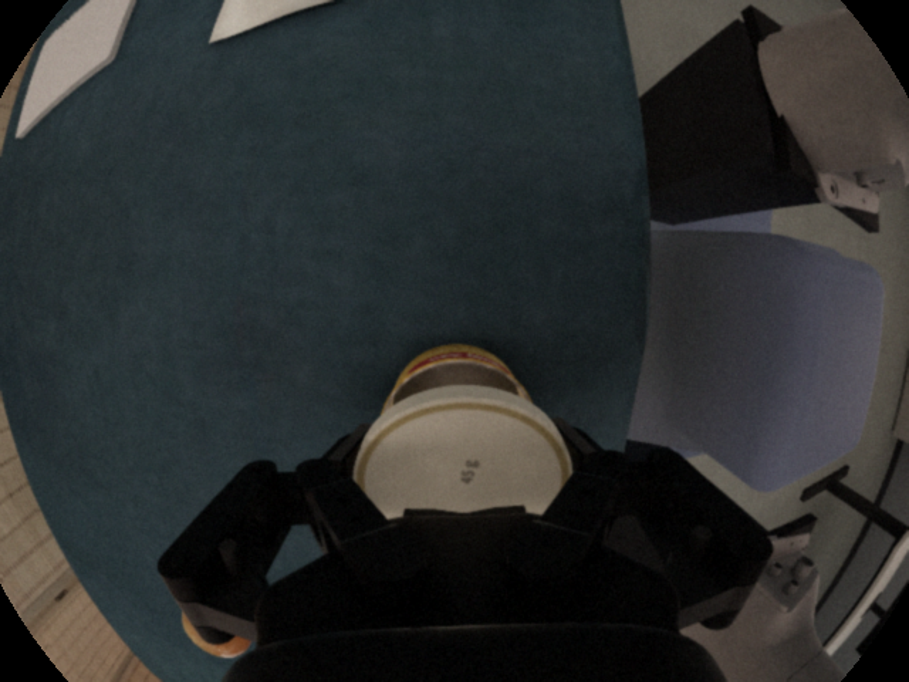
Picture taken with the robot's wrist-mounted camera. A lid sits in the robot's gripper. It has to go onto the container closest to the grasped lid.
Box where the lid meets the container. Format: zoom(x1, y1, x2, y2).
zoom(270, 260, 600, 590)
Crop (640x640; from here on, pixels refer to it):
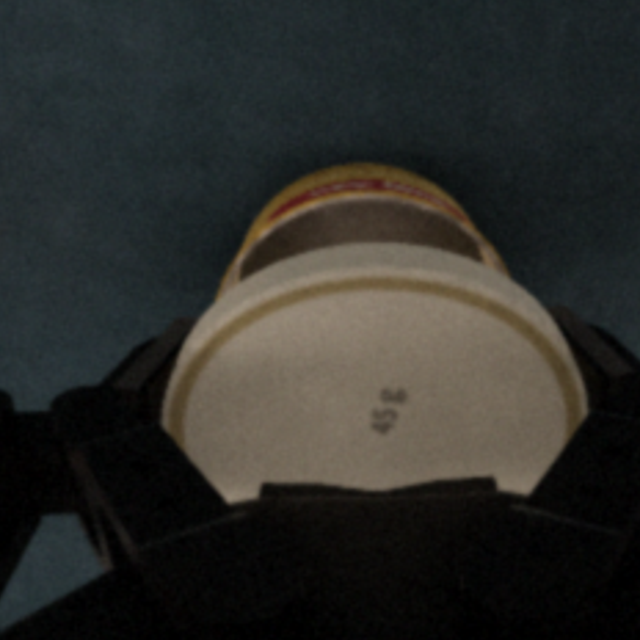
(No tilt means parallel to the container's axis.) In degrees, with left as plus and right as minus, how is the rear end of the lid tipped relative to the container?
+2°
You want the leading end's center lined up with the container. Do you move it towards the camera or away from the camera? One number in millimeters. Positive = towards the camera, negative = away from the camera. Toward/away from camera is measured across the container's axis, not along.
+0.3
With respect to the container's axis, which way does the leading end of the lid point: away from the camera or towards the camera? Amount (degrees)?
towards, 8 deg
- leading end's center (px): (374, 424)
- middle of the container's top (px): (367, 344)
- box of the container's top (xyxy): [211, 192, 521, 468]
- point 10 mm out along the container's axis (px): (369, 363)
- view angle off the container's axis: 26 deg
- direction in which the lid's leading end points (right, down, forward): [-0.01, -0.32, 0.95]
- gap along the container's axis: 34.2 mm
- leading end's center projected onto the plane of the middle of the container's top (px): (367, 345)
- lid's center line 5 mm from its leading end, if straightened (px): (376, 439)
